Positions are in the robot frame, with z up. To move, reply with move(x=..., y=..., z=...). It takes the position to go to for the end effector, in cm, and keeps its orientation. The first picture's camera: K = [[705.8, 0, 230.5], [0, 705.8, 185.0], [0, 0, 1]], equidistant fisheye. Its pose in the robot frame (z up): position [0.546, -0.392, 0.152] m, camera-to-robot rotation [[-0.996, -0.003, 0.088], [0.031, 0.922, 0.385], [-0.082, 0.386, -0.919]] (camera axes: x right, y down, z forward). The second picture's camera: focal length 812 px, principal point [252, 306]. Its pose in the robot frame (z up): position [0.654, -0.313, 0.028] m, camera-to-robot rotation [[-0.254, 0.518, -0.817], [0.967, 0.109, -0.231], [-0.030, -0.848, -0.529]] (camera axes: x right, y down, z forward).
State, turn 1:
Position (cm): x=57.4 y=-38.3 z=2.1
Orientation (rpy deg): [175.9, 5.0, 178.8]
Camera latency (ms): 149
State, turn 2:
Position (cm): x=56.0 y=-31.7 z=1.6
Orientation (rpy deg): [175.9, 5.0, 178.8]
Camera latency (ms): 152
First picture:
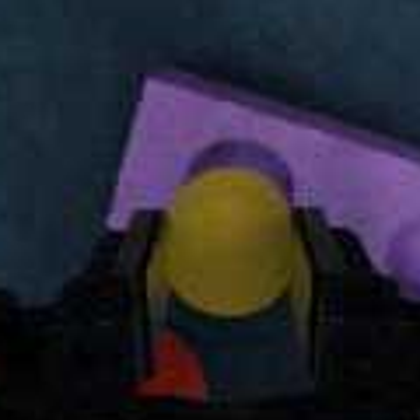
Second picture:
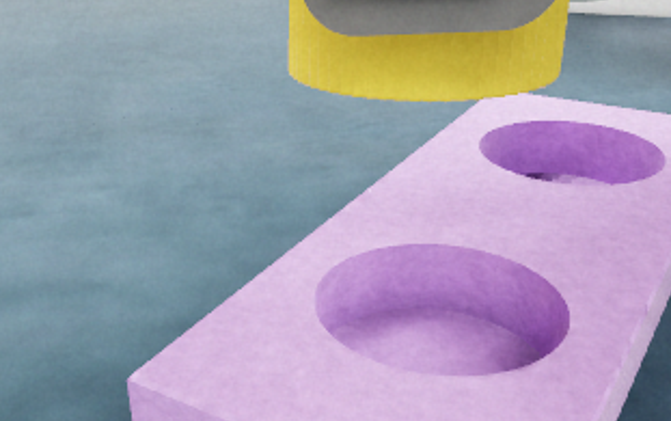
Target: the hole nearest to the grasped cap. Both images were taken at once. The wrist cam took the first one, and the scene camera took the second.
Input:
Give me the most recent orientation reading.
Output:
[175.9, 5.0, 178.8]
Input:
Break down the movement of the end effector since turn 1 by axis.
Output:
x=-1.4 y=6.6 z=-0.5
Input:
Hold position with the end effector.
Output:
move(x=56.0, y=-31.7, z=1.6)
